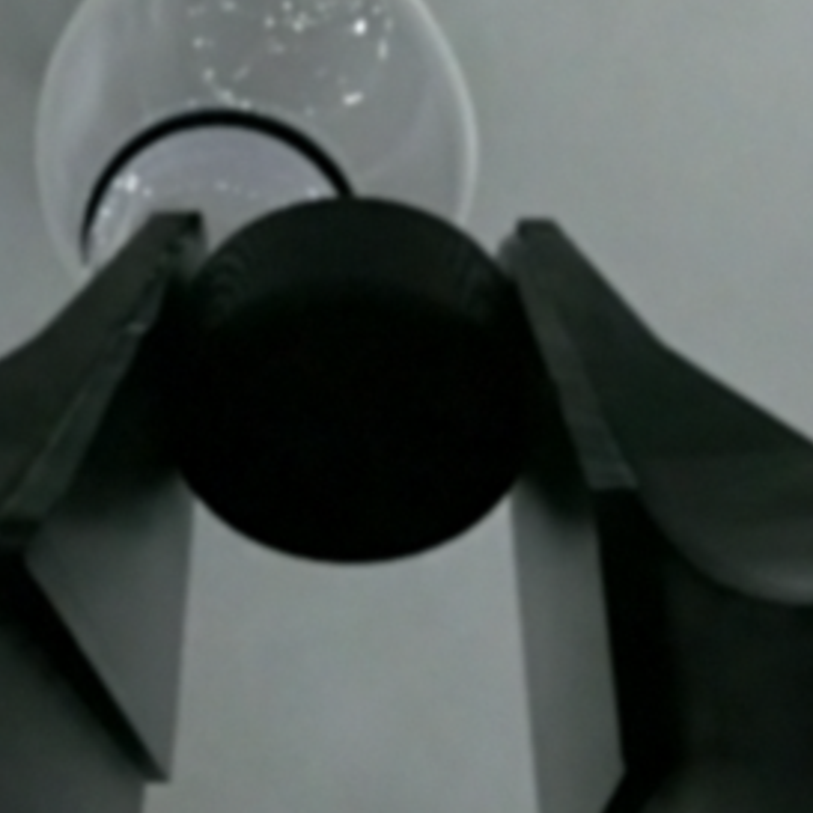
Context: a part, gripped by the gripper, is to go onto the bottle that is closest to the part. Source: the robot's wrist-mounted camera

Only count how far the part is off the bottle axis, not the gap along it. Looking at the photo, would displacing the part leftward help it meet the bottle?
Yes
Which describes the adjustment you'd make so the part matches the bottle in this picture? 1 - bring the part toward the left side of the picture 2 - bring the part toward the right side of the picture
1
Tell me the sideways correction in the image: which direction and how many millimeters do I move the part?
Left, 13.4 mm
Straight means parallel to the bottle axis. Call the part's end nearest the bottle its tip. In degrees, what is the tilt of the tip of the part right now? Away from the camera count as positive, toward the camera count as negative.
-14°
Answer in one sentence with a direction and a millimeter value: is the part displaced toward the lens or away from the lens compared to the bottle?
It is displaced 3.8 mm toward the lens.
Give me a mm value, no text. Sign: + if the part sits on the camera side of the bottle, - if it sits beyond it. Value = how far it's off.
3.8
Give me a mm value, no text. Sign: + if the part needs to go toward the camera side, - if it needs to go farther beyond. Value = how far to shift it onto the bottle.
-3.8
